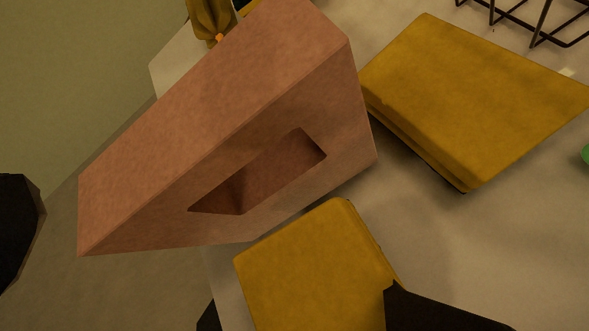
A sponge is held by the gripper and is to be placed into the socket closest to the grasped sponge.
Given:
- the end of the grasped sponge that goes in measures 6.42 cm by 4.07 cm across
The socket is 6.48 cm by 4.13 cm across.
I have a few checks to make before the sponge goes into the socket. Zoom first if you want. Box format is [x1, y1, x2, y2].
[100, 41, 390, 331]
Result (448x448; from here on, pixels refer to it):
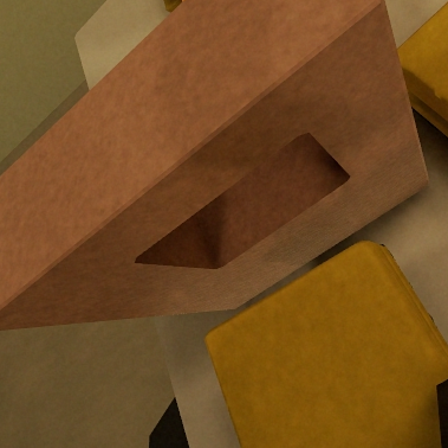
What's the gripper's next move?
Tilt the sponge's tail end 4 deg toward the viewer, pivoting on its leading end. Move the sponge 0.53 cm to the left and 2.32 cm toward the viewer. Then slide it straight in.
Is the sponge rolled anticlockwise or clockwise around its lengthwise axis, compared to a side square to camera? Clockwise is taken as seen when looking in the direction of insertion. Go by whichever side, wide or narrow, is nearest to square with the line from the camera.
anticlockwise
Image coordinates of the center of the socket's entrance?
x=252, y=216
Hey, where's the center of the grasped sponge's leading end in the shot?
x=301, y=284
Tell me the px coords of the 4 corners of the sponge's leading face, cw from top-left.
x=200, y=333, x=363, y=234, x=384, y=244, x=260, y=317
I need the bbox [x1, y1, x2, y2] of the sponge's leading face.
[200, 234, 384, 333]
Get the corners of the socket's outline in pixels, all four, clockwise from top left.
x=129, y=262, x=306, y=129, x=352, y=178, x=218, y=269
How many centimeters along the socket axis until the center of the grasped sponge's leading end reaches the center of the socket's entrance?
2.21 cm
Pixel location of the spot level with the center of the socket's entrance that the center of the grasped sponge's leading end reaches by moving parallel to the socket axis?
x=276, y=233
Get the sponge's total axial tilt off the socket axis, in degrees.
4 deg
